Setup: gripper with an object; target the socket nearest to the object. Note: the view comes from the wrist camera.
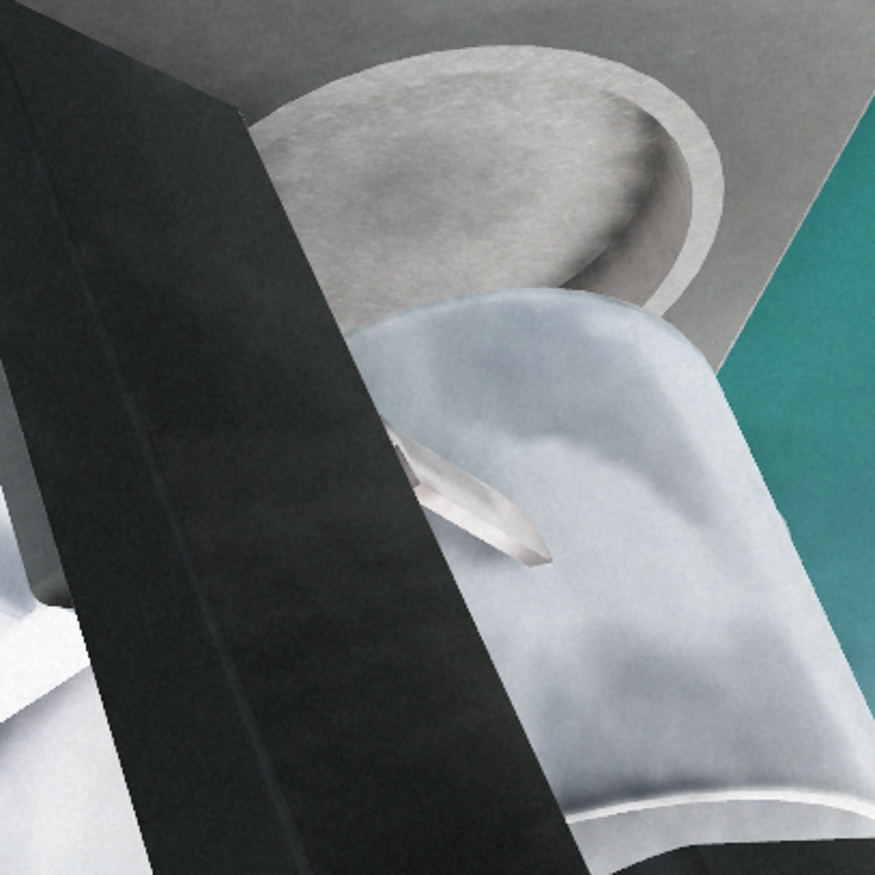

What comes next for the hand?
Shift the object 3.3 mm right and 3.6 mm to the near side. Then slide it straight in.
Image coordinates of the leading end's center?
(457, 447)
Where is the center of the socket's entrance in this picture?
(432, 262)
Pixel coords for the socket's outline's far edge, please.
(473, 403)
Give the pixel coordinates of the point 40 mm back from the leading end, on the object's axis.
(563, 795)
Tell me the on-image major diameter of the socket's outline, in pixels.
532 px
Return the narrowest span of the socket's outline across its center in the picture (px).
325 px
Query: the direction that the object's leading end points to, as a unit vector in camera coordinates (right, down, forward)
[-0.12, -0.72, 0.68]
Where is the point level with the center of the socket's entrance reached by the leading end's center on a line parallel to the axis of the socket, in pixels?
(410, 289)
